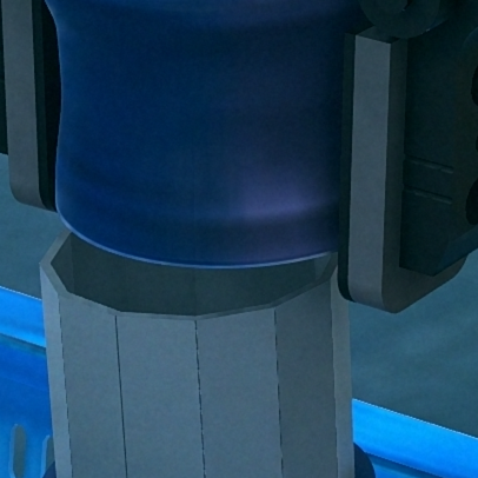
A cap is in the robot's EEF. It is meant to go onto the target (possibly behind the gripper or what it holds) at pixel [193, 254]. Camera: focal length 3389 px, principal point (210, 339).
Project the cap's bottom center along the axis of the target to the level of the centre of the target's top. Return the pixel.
(237, 259)
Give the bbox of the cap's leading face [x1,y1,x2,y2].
[56, 123, 413, 268]
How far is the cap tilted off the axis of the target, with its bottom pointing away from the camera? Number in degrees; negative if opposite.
+0.5
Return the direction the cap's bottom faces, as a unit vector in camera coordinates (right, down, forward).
[0.04, 0.90, 0.44]
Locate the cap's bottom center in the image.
(234, 192)
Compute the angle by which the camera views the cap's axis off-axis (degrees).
66.2 degrees
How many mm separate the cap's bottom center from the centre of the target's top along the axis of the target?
9.7 mm
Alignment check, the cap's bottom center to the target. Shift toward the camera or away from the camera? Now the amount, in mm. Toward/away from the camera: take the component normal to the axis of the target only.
Away, 2.4 mm
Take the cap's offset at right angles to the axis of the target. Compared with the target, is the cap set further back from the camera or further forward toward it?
Further forward
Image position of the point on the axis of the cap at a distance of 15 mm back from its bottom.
(230, 86)
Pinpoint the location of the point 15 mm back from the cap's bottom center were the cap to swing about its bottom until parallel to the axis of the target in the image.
(228, 85)
